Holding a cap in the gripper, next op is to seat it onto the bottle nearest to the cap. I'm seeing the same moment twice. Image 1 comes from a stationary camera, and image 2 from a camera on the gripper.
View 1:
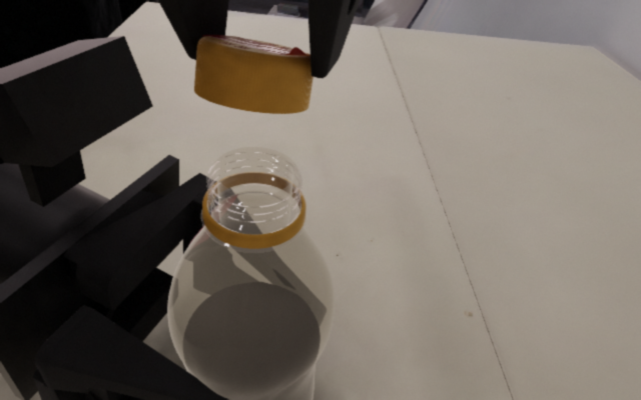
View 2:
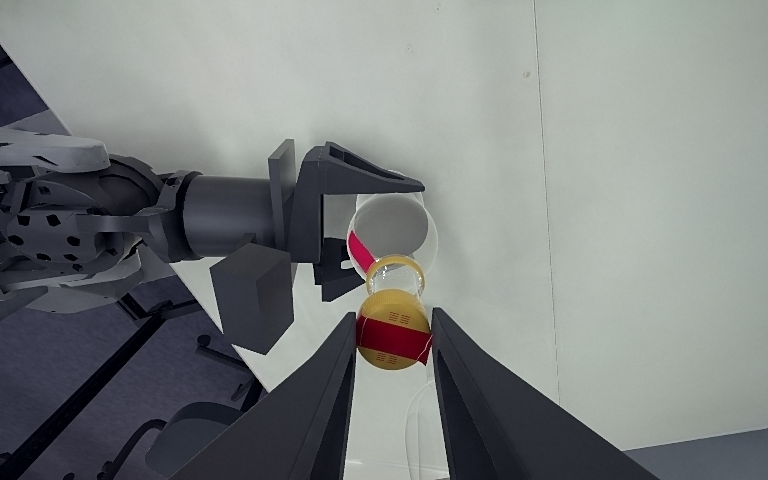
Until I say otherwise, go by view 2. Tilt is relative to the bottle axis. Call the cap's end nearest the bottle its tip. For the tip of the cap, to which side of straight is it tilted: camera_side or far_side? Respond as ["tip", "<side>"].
["tip", "far_side"]

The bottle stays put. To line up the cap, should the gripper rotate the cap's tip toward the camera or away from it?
Rotate the tip 15.5° toward the camera.

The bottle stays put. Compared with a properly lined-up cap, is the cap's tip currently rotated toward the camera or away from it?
The tip is rotated 15.5° away from the camera.

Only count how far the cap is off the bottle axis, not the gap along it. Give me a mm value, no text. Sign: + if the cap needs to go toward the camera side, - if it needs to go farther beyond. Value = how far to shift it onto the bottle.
-4.9

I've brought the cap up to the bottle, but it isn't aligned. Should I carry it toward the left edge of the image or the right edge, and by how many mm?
The right edge, 2.6 mm
